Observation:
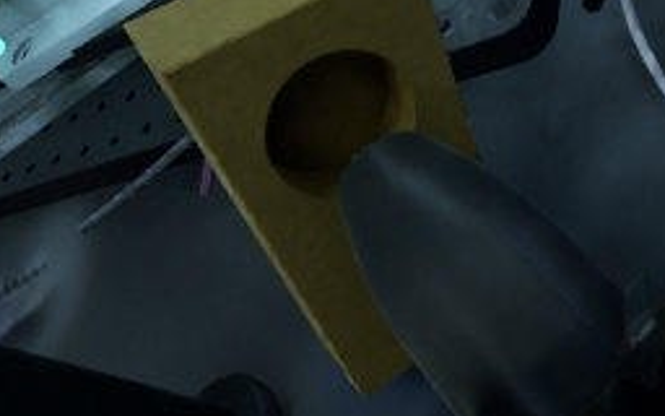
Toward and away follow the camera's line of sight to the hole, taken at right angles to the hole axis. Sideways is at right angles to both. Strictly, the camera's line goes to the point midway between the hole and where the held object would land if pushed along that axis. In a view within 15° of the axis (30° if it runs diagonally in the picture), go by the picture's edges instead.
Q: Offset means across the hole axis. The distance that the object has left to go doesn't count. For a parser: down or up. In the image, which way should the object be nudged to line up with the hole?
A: up
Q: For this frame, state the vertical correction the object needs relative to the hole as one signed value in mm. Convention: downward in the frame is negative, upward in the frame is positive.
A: +1.4 mm
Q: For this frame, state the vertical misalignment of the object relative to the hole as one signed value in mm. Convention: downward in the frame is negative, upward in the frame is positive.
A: -1.4 mm
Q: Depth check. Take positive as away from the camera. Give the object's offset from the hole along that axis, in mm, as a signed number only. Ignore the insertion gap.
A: +7.7
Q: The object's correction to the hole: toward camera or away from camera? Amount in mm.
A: Toward camera, 7.7 mm.
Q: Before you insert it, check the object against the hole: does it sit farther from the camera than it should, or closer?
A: Farther
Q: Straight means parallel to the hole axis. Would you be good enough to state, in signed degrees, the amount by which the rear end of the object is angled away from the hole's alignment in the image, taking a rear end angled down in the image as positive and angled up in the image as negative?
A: +5°
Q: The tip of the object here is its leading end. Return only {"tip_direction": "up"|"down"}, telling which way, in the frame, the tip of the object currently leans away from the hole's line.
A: {"tip_direction": "up"}
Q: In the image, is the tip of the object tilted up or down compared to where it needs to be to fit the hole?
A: up
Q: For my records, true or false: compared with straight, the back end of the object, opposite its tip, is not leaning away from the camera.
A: False
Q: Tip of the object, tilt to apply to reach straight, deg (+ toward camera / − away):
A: -15°
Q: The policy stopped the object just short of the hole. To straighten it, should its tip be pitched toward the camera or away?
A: Its tip should be pitched away from the camera.
